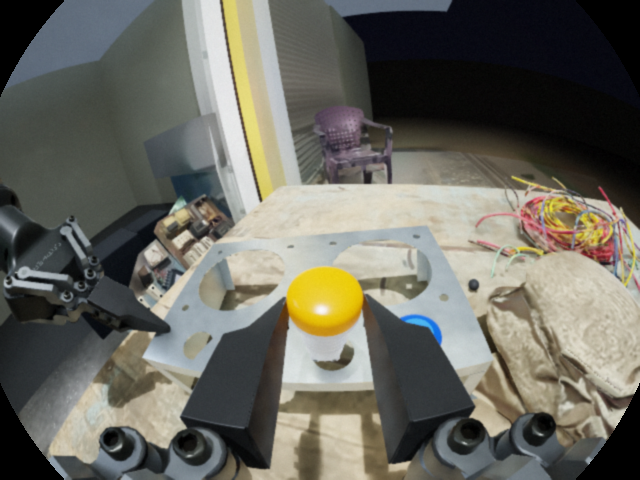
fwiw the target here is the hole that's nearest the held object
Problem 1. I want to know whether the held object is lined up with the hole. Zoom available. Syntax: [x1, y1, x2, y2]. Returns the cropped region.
[240, 260, 370, 390]
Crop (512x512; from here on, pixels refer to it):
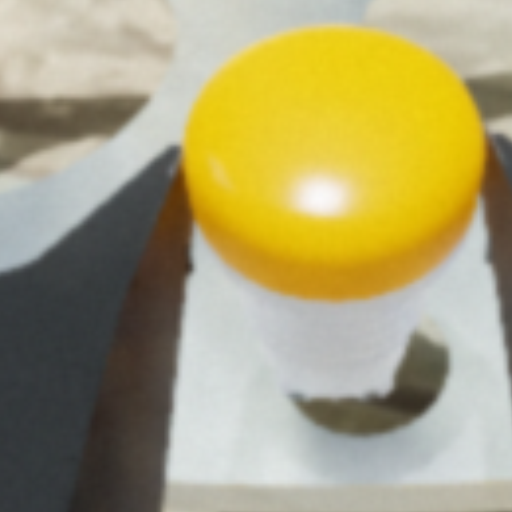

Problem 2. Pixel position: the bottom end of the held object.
(333, 363)

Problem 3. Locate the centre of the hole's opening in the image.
(366, 363)

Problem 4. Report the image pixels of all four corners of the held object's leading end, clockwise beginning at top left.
(280, 325), (386, 324), (390, 402), (278, 404)

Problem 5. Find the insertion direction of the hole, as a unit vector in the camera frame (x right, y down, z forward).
[0.14, 0.84, 0.53]

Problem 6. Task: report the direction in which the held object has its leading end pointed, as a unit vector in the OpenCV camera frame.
[0.02, 0.79, 0.61]

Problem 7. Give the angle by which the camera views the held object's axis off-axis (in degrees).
26 degrees

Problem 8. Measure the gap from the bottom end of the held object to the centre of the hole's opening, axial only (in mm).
2.2 mm

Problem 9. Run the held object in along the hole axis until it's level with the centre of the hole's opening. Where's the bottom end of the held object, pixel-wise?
(336, 372)

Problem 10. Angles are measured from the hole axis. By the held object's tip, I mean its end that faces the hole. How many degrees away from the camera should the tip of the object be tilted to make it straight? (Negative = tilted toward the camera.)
-7°

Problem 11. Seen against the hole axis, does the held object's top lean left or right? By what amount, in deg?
right, 6 degrees

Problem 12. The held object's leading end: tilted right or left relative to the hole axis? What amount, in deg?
left, 6 degrees

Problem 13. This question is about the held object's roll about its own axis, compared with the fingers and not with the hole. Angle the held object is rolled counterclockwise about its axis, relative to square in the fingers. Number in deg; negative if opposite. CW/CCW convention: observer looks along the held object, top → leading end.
0
